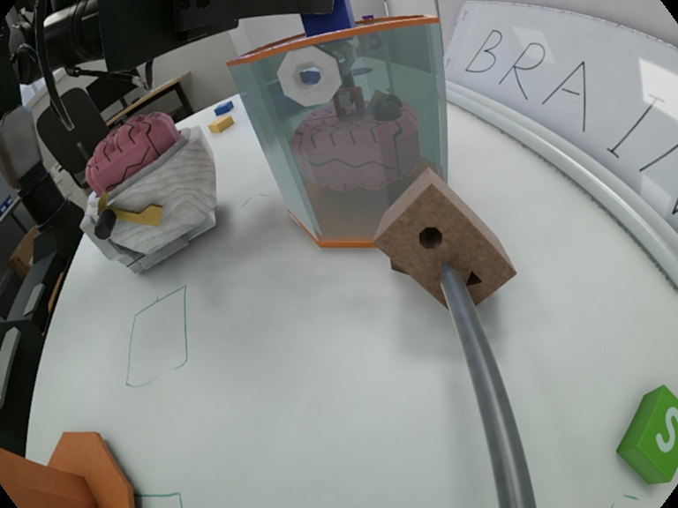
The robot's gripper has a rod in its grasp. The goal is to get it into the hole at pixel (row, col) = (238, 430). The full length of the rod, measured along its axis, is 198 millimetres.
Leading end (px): (444,265)
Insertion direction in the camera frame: [0.27, -0.45, 0.85]
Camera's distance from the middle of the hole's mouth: 8.5 cm
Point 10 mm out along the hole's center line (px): (431,253)
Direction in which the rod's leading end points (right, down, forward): [0.04, -0.56, 0.83]
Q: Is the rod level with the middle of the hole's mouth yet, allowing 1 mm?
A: Yes
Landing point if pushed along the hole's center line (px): (444,264)
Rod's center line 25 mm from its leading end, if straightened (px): (449,317)
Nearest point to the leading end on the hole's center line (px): (430,239)
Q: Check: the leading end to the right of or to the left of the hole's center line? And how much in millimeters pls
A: 4 mm right
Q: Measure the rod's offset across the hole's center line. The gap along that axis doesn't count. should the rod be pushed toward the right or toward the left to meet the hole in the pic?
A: toward the left
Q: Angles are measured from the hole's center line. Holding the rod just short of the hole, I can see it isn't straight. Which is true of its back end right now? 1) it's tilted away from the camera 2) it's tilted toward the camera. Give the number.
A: 1
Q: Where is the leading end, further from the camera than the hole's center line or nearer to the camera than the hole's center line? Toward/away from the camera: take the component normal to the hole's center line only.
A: Further
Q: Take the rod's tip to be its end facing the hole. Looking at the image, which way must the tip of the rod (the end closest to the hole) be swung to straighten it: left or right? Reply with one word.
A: right
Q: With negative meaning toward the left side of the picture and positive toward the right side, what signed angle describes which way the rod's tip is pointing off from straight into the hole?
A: -10.9°
